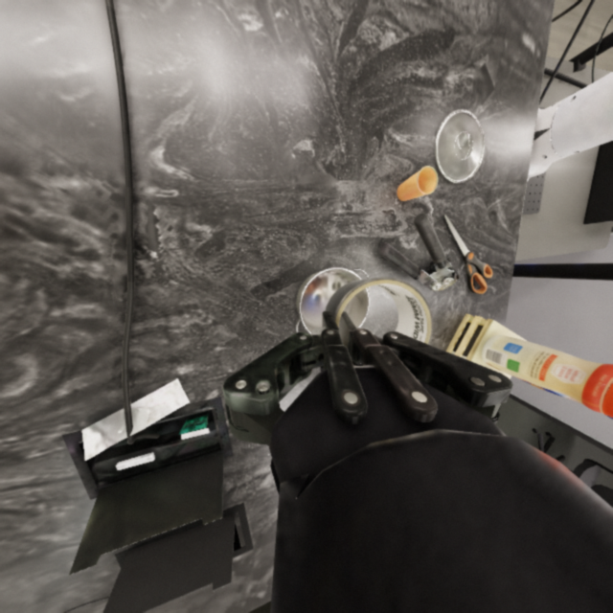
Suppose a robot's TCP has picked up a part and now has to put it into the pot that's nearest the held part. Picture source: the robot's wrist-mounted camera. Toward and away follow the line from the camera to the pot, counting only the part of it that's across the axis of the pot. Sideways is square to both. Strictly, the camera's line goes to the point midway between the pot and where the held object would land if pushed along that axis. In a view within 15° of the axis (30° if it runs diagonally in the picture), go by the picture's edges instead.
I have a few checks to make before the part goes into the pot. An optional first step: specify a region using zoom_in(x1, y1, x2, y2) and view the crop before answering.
zoom_in(240, 150, 460, 370)
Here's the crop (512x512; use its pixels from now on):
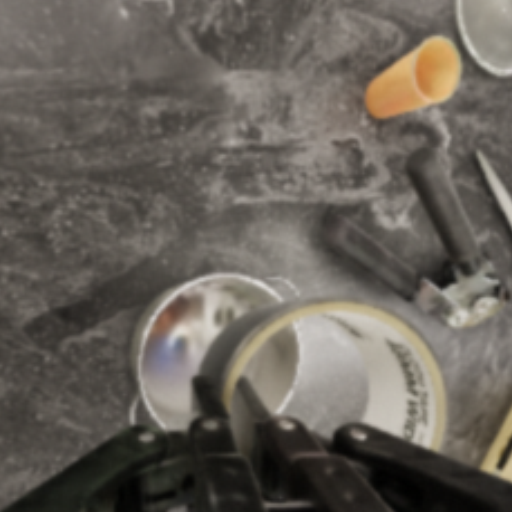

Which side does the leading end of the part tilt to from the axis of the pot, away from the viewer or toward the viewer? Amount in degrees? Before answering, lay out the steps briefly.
If it were straight, the part would be seen about 36° from end-on
It's seen about 21° from end-on
Its rear end leans 36 - 21 = 15° toward the viewer, so its leading end points away from the viewer
Answer: Away, 15 degrees

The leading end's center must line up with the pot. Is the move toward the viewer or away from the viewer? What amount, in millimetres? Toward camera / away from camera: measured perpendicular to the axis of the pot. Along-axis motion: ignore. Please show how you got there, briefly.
Leading end at (287, 395), pot at (223, 364)
Gap along the axis ≈ 101.0 mm
Pushed straight in, it lands at (206, 357)
Its miss has a component of 18.6 px toward the viewer
Scale that way ≈ 1.33 px/mm
Offset = 18.6 / 1.33 = 14.0 mm
Answer: Away, 14.0 mm

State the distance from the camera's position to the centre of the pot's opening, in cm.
31.2 cm

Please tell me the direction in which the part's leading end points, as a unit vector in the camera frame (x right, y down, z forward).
[-0.04, -0.11, 0.99]
